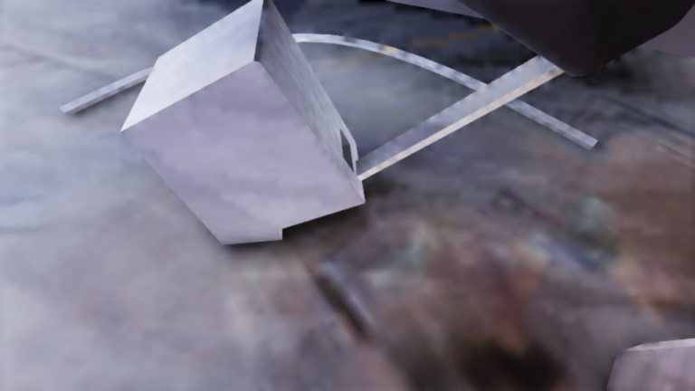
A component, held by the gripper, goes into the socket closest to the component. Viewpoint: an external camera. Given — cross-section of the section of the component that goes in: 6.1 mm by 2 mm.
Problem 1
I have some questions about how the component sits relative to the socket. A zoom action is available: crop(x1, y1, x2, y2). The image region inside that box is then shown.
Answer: crop(320, 110, 490, 280)
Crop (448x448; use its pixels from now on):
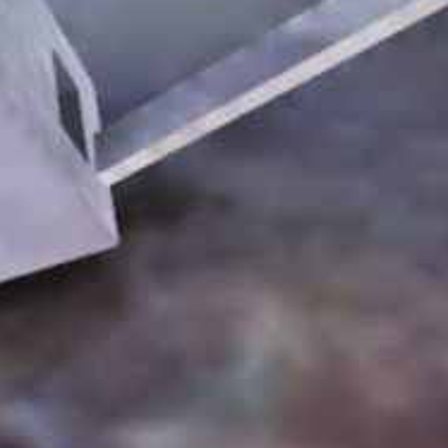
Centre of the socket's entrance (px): (70,105)
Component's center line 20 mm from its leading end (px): (283,60)
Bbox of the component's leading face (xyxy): [93, 134, 107, 186]
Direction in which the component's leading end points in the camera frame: [-0.80, 0.40, 0.45]
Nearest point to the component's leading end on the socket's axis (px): (91,97)
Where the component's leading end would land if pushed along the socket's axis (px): (76,167)
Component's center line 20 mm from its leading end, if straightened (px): (297,91)

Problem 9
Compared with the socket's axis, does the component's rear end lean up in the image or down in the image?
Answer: Up

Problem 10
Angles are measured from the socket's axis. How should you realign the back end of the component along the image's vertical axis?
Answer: Tilt it down

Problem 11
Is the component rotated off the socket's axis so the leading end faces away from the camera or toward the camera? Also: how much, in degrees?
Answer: Away, 10.0 degrees

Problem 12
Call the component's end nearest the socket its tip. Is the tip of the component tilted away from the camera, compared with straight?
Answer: Yes

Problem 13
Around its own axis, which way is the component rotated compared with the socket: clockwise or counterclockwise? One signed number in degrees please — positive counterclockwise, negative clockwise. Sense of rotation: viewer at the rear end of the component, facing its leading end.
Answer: -7.9

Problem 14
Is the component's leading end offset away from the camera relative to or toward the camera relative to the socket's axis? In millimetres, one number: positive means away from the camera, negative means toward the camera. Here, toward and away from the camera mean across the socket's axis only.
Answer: -6.6
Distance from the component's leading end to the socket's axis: 9.2 mm
